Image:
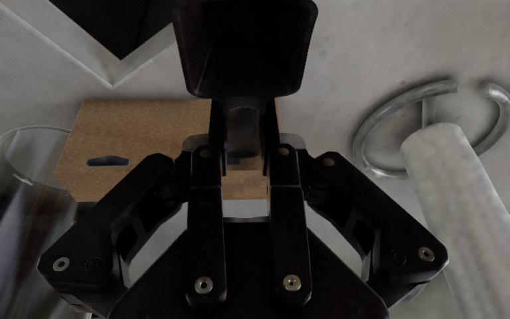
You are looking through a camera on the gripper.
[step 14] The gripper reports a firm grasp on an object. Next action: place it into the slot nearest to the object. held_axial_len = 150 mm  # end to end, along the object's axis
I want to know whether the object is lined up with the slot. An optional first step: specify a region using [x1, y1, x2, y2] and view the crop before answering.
[170, 40, 360, 230]
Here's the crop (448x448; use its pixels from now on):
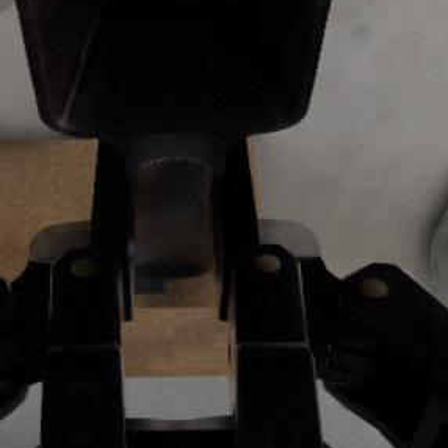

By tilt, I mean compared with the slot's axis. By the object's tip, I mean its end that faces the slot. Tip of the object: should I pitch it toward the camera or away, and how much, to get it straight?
Toward, 19.0°

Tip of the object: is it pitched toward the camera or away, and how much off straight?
Away, 19.0°

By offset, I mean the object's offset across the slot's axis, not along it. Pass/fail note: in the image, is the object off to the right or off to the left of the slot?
Off to the right

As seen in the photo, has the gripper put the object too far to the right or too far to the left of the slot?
It has put it too far to the right.

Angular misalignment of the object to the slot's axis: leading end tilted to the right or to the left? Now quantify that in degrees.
right, 1.0°
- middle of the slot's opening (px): (117,282)
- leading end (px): (168,276)
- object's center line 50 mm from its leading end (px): (167,208)
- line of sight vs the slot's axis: 37.4°
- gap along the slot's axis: 2.2 mm
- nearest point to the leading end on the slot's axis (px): (117,277)
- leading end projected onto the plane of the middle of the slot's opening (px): (168,280)
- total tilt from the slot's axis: 19.0°
